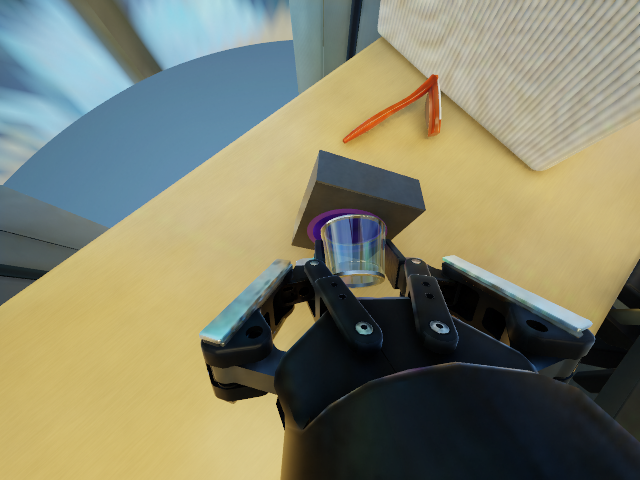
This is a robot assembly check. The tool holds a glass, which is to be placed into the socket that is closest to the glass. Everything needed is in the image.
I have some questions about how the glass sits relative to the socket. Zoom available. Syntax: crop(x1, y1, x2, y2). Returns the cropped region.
crop(270, 140, 430, 300)
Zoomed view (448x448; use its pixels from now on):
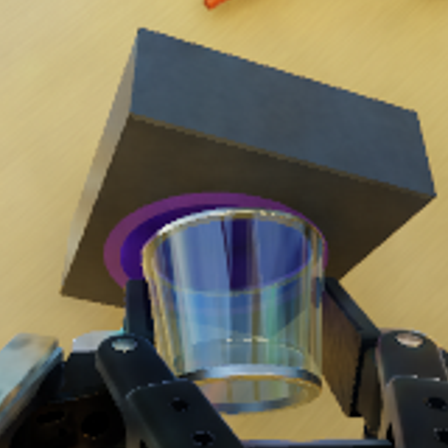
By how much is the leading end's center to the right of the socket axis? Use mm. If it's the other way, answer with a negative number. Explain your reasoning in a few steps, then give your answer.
Leading end at (230, 254), socket at (213, 263)
Gap along the axis ≈ 3.0 mm
Pushed straight in, it lands at (230, 245)
Its miss has a component of 17.1 px to the right
Scale that way ≈ 3.54 px/mm
Offset = 17.1 / 3.54 = 4.8 mm
Final answer: 4.8
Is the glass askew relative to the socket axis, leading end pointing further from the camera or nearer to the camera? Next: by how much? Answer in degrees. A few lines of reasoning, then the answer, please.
Leading end at (230, 254)
30 mm back along its center line: (238, 358)
If it were straight, that would be at (231, 354)
The difference has a component of 5.3 px further from the camera
At about 1.65 px/mm, that's 5.3 / 1.65 = 3.2 mm
Its rear end leans asin(3.2 / 30) = 6° that way, so its leading end points nearer to the camera
Final answer: Nearer, 6 degrees
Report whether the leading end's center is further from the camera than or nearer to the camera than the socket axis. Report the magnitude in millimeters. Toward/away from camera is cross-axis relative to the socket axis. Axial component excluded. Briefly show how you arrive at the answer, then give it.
Leading end at (230, 254), socket at (213, 263)
Gap along the axis ≈ 3.0 mm
Pushed straight in, it lands at (230, 245)
Its miss has a component of 17.6 px nearer to the camera
Scale that way ≈ 1.95 px/mm
Offset = 17.6 / 1.95 = 9.0 mm
Final answer: Nearer, 9.0 mm
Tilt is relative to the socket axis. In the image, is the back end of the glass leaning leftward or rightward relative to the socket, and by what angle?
Rightward, 4°
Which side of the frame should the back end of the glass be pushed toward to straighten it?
Left
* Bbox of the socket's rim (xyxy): [120, 204, 310, 308]
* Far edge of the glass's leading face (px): (229, 291)
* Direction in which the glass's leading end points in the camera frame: [0.00, -0.90, 0.43]
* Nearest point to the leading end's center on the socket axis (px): (213, 272)
